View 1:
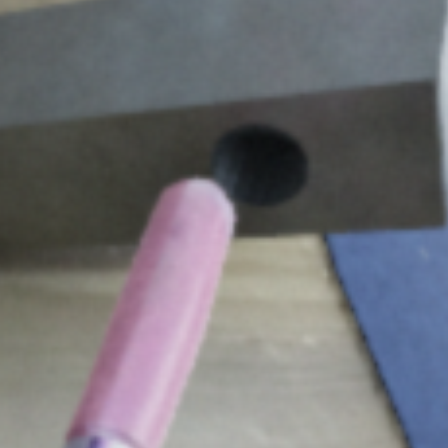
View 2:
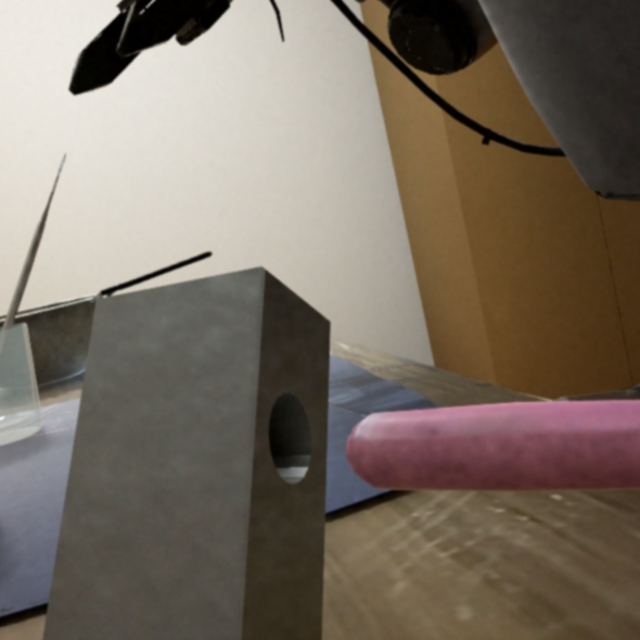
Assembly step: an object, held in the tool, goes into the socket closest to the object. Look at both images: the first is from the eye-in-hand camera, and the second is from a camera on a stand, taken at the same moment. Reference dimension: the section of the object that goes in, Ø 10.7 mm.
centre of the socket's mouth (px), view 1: [258, 167]
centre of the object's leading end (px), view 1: [202, 195]
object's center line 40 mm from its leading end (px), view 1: [115, 430]
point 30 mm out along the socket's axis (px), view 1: [215, 315]
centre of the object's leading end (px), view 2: [352, 451]
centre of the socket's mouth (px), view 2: [290, 437]
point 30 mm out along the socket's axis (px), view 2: [482, 424]
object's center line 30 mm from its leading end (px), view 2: [579, 445]
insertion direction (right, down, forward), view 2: [-0.86, 0.15, 0.49]
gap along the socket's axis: 13.1 mm
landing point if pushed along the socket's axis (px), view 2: [271, 456]
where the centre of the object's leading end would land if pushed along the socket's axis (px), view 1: [222, 135]
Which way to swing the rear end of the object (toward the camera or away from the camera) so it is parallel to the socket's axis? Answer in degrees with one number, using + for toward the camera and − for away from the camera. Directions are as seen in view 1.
1.3
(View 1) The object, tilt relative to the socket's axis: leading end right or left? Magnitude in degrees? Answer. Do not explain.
right, 1.2°
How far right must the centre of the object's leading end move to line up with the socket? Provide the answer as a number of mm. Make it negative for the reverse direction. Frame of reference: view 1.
6.2
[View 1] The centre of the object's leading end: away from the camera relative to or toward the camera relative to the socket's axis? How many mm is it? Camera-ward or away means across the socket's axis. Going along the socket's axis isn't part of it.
toward, 3.4 mm
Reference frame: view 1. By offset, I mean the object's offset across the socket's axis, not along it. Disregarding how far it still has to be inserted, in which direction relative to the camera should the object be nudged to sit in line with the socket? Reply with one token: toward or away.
away
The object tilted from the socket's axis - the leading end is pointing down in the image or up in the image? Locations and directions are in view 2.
up
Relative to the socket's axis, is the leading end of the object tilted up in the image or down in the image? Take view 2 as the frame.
up
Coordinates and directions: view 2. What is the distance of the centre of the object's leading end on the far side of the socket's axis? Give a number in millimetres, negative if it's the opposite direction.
-6.6
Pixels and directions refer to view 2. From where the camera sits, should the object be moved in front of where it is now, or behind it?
behind
